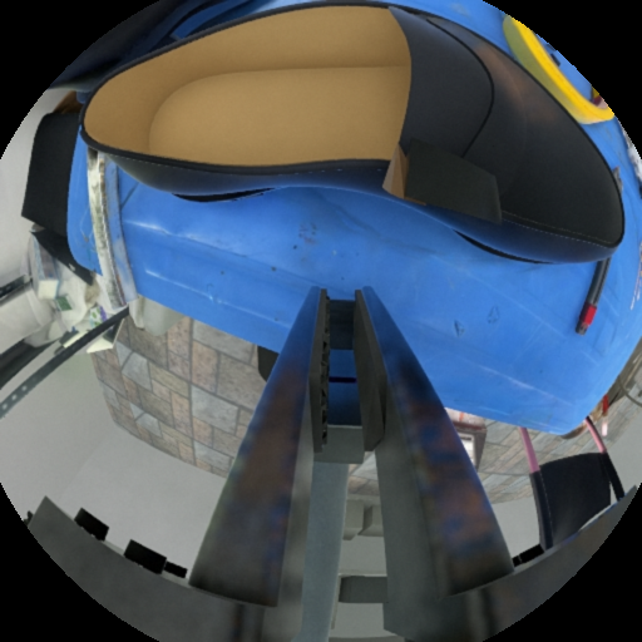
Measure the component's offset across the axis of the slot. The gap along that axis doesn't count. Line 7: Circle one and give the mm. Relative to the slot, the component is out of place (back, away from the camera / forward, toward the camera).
Back, away from the camera, 2.1 mm
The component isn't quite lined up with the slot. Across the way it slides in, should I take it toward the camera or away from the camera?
toward
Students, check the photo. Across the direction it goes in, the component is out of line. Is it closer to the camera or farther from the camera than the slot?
Farther
